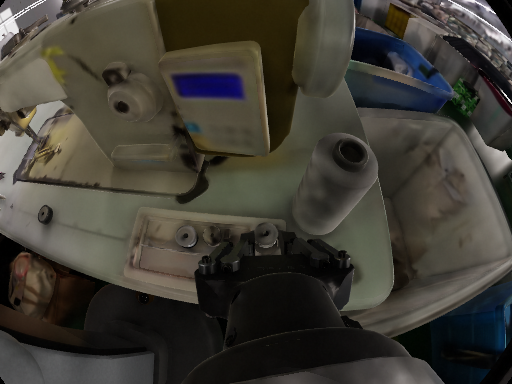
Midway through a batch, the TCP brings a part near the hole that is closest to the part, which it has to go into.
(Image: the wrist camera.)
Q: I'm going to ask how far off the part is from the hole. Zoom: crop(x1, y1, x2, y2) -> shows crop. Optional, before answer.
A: crop(210, 170, 310, 270)
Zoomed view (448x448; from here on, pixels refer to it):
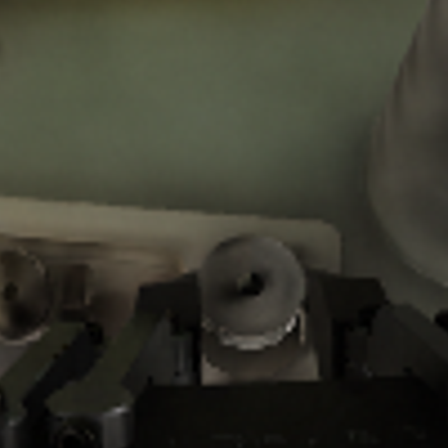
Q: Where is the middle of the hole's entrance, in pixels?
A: (248, 323)
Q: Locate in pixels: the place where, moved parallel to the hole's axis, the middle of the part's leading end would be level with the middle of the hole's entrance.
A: (248, 299)
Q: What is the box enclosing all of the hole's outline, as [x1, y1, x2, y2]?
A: [191, 270, 305, 378]
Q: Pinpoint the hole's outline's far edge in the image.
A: (259, 271)
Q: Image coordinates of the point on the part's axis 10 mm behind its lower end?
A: (250, 285)
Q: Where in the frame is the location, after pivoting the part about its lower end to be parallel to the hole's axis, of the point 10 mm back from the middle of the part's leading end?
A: (251, 287)
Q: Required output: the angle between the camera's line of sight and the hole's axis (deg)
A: 15 deg
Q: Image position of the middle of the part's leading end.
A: (248, 298)
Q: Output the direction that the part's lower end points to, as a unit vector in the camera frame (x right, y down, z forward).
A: [0.01, 0.49, 0.87]
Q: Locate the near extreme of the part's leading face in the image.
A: (238, 347)
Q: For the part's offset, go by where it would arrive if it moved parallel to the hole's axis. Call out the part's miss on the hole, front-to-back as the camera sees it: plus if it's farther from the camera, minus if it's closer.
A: +6 mm
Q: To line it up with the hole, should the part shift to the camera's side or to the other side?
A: the camera's side
